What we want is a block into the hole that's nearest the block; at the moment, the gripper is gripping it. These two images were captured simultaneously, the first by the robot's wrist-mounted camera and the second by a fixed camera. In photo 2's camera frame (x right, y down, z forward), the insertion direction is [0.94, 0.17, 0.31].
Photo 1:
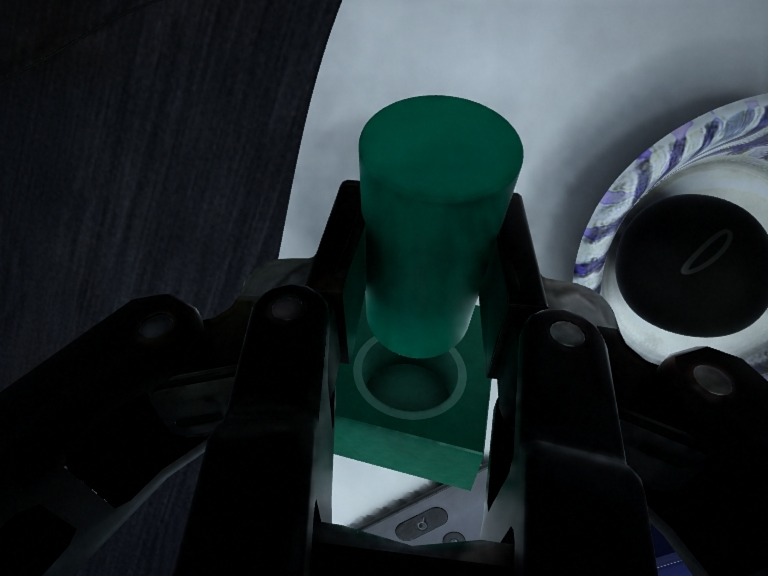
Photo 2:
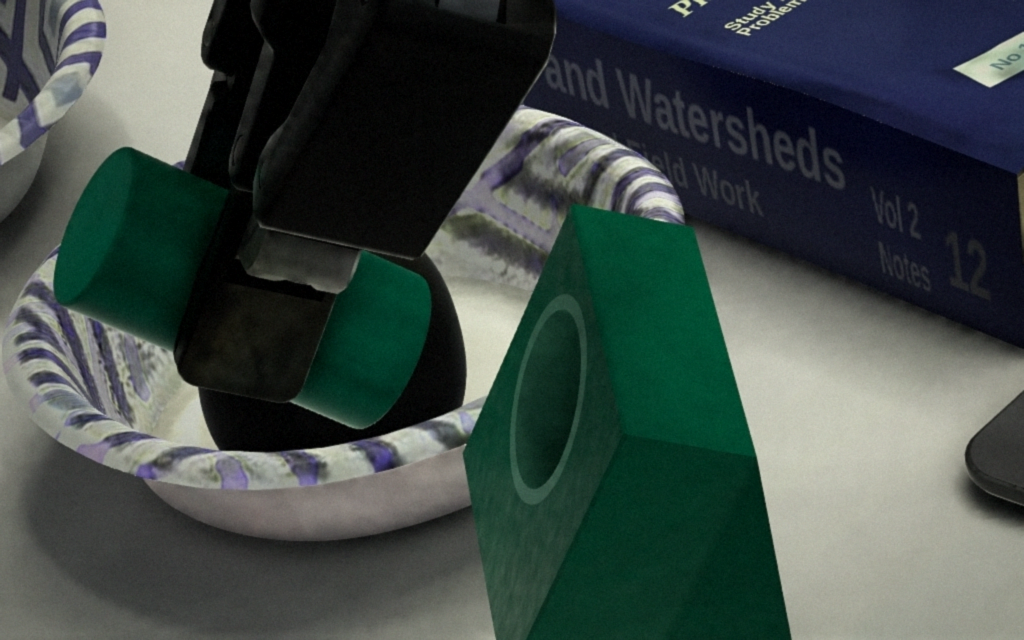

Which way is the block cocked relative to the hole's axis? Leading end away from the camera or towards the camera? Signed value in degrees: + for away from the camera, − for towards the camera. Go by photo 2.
7

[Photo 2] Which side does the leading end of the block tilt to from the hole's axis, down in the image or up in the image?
Down

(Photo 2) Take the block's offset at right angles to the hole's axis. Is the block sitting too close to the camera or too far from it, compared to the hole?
Too close

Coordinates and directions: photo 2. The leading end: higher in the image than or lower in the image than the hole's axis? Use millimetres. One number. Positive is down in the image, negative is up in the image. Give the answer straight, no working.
-3.2

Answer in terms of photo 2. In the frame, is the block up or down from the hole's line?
It's up from the line in the frame.
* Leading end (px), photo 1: [417, 312]
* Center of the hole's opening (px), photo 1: [409, 369]
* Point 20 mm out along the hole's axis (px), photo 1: [414, 328]
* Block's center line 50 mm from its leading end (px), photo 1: [436, 175]
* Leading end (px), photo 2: [388, 352]
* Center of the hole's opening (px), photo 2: [547, 399]
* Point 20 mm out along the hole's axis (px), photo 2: [440, 380]
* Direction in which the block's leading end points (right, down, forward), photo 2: [0.84, 0.37, 0.40]
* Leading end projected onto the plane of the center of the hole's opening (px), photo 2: [553, 381]
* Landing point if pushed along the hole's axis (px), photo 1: [410, 377]

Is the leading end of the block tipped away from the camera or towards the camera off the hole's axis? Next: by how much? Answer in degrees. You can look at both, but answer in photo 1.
Away, 14 degrees

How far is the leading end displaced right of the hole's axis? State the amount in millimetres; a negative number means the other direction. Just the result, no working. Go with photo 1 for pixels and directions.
0.4
